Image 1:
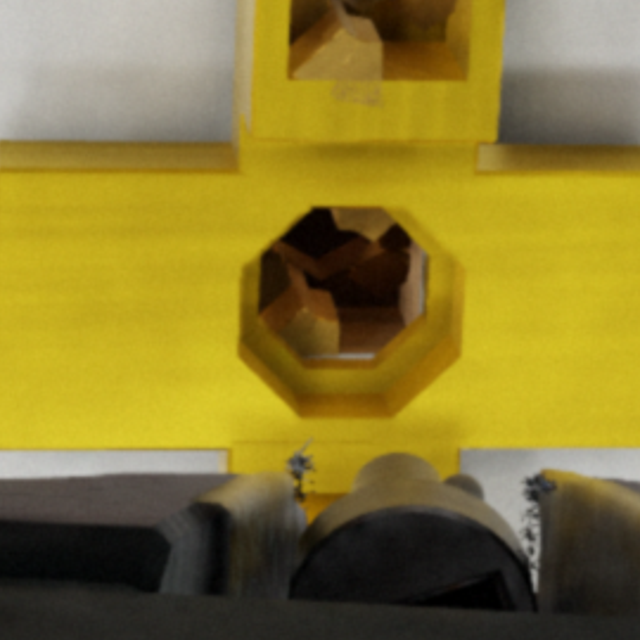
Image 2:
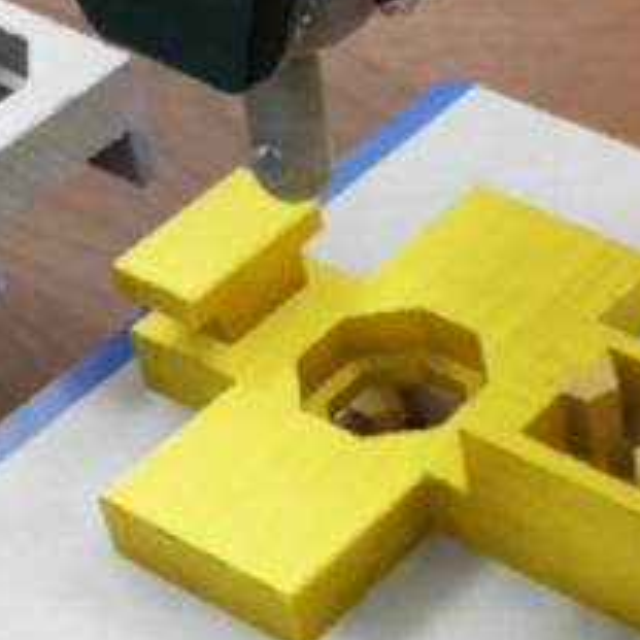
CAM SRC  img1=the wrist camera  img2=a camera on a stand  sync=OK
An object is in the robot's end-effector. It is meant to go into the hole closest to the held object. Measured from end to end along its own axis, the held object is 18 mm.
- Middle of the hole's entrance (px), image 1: (352, 312)
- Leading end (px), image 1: (396, 486)
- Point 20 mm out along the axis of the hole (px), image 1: (392, 431)
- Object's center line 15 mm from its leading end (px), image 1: (408, 598)
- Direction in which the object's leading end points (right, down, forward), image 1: [-0.02, -0.25, 0.97]
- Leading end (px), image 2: (296, 191)
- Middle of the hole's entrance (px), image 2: (391, 371)
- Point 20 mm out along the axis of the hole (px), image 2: (353, 158)
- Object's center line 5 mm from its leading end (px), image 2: (288, 130)
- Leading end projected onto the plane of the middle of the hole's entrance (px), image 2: (330, 354)
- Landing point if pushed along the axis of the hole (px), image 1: (364, 390)

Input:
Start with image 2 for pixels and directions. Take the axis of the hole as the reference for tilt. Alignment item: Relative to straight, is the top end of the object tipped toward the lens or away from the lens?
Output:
The top end is tipped 4.1° away from the lens.

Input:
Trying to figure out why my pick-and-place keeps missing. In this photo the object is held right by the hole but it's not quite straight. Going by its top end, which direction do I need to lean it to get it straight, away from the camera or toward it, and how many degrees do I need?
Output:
Toward the camera, 4.1°

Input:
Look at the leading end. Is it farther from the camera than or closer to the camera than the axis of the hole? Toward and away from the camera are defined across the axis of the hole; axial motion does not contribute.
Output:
Farther

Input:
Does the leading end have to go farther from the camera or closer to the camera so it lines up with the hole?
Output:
Closer

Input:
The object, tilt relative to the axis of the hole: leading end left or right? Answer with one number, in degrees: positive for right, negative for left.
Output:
-3.4

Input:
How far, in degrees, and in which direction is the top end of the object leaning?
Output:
3.4° to the right

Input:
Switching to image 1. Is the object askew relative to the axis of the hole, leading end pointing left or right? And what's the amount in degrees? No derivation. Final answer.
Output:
Right, 5.2°

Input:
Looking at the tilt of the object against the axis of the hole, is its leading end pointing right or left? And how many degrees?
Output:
Right, 5.2°
